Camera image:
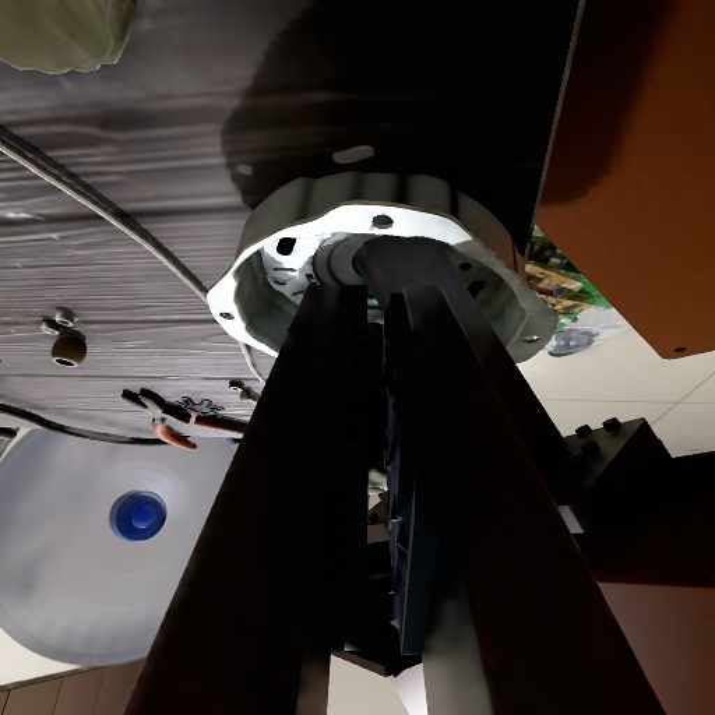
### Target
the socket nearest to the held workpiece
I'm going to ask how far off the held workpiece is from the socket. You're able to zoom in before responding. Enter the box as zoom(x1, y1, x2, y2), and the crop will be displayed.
zoom(210, 100, 650, 540)
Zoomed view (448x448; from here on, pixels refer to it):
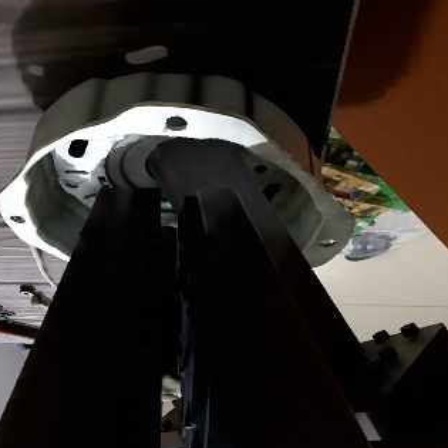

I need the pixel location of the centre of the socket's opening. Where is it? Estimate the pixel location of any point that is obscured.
(176, 123)

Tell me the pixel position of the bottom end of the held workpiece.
(165, 229)

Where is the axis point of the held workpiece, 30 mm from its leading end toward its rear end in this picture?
(165, 395)

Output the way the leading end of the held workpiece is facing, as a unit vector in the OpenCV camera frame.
[0.02, -0.87, 0.49]

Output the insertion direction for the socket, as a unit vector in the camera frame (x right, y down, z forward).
[0.09, -0.90, 0.42]

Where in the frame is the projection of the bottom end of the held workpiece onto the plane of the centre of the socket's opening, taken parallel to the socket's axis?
(176, 117)

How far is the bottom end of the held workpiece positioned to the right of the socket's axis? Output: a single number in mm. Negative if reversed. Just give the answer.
-0.2

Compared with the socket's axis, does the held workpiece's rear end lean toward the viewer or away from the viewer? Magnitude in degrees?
toward, 4.3 degrees

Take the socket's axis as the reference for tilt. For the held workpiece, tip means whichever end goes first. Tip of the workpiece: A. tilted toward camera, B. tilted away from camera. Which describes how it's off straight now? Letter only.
B

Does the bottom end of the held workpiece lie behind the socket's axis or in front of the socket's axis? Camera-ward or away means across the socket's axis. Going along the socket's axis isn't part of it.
in front

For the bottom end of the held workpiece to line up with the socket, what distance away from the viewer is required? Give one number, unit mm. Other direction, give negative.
+1.9

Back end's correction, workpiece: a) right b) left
b

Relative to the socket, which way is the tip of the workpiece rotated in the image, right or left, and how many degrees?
Left, 4.4 degrees
